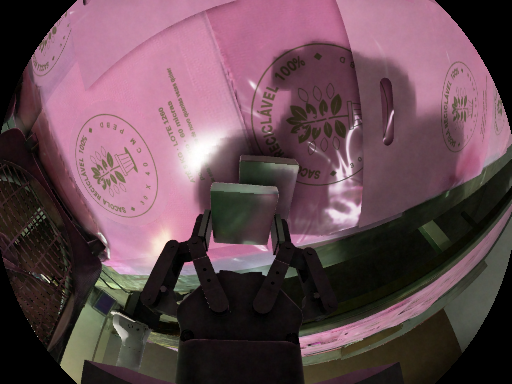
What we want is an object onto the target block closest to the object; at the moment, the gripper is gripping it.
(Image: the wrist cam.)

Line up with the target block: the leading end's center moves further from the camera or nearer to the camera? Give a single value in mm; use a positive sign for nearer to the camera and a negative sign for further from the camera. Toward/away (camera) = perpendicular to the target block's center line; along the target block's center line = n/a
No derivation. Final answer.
+11.9
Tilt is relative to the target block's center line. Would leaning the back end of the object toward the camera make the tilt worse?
No
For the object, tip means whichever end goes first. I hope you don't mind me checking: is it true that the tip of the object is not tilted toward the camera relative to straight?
No
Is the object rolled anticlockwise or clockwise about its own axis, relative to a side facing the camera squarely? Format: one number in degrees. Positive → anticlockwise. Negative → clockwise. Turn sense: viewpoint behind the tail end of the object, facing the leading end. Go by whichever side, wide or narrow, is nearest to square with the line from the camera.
-1.5
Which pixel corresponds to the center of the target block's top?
(265, 199)
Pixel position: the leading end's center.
(242, 212)
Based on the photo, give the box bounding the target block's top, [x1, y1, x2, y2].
[237, 160, 300, 229]
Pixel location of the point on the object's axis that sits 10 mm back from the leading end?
(242, 219)
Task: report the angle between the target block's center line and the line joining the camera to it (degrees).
34.1
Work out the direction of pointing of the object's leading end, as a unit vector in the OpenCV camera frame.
[-0.03, -0.58, 0.81]
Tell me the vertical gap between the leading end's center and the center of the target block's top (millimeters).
5.7
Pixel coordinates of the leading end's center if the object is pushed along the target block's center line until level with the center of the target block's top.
(242, 209)
